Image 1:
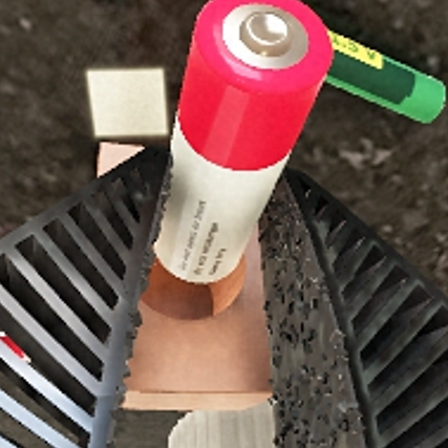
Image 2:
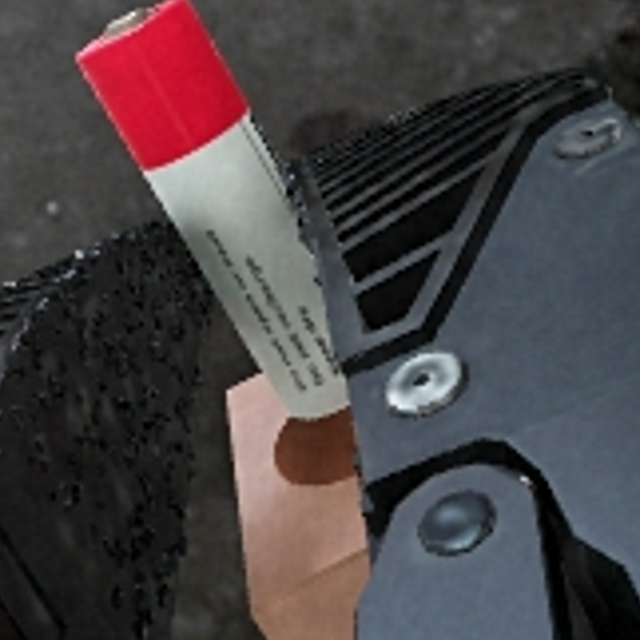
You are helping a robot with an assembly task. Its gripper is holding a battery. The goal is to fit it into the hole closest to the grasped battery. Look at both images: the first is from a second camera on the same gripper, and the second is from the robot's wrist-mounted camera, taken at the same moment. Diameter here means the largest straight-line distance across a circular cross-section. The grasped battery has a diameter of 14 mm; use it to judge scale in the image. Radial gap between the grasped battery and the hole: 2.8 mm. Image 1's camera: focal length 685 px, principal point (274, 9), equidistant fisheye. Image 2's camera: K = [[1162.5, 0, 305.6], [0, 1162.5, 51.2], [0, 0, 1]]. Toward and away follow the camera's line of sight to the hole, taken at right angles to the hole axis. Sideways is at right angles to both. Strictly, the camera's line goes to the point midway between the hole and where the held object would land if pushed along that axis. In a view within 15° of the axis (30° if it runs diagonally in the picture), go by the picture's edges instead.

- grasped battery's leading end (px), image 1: (198, 242)
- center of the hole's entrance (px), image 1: (186, 261)
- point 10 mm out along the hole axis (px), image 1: (195, 242)
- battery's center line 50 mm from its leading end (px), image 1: (268, 29)
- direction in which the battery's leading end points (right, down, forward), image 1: [-0.22, 0.69, 0.69]
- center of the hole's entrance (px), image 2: (346, 423)
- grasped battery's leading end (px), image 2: (338, 381)
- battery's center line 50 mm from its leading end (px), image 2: (126, 19)
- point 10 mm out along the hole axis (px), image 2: (308, 358)
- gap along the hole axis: 4.3 mm
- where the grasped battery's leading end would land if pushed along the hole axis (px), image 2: (353, 408)
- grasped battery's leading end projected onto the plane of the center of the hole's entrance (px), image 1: (194, 250)
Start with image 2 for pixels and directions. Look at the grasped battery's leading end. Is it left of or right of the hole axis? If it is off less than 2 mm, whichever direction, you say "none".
none
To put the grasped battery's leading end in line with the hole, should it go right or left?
left
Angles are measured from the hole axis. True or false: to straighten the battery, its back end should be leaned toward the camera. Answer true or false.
true
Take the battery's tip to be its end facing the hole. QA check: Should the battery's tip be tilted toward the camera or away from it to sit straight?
The tip should be tilted 6° away from the camera.
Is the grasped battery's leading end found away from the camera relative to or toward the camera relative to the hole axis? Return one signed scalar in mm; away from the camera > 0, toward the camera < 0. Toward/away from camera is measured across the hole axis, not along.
1.7
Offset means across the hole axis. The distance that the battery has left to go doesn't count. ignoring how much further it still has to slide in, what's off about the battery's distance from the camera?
it's too far
